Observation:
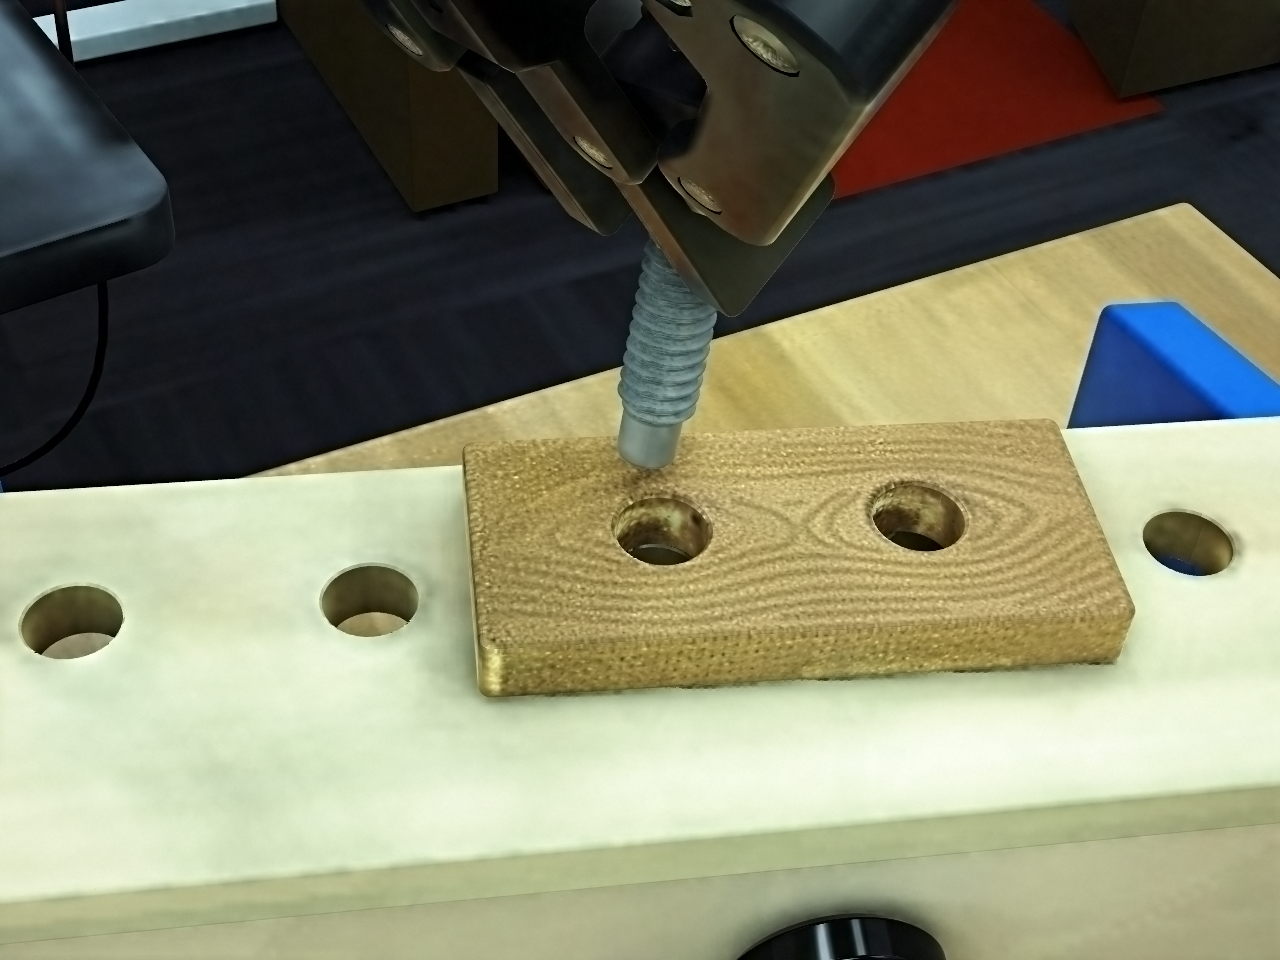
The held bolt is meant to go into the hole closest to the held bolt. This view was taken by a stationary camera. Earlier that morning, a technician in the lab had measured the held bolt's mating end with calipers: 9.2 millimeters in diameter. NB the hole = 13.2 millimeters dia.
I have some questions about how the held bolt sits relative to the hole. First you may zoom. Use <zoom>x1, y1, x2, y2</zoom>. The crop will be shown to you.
<zoom>470, 270, 840, 640</zoom>
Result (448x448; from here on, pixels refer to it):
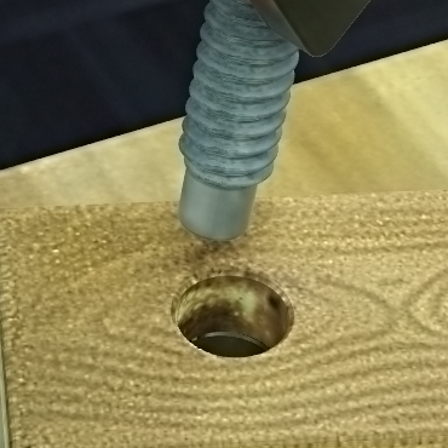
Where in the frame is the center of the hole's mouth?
(232, 312)
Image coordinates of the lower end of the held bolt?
(212, 222)
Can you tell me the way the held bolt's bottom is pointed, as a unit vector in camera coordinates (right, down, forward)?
[-0.17, 0.81, 0.57]
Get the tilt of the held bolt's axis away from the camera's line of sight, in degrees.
56.4
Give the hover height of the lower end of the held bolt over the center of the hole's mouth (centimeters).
0.47
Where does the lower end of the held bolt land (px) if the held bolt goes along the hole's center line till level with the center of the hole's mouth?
(210, 251)
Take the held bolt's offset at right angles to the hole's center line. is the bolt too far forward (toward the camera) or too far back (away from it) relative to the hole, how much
too far back, 9.8 mm
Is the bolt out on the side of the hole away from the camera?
Yes
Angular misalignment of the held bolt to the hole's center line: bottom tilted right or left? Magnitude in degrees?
5.8° left
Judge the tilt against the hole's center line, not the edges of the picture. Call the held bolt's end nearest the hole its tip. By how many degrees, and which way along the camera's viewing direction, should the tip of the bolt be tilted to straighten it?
9.1° away from the camera
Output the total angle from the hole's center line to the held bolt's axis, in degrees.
10.8
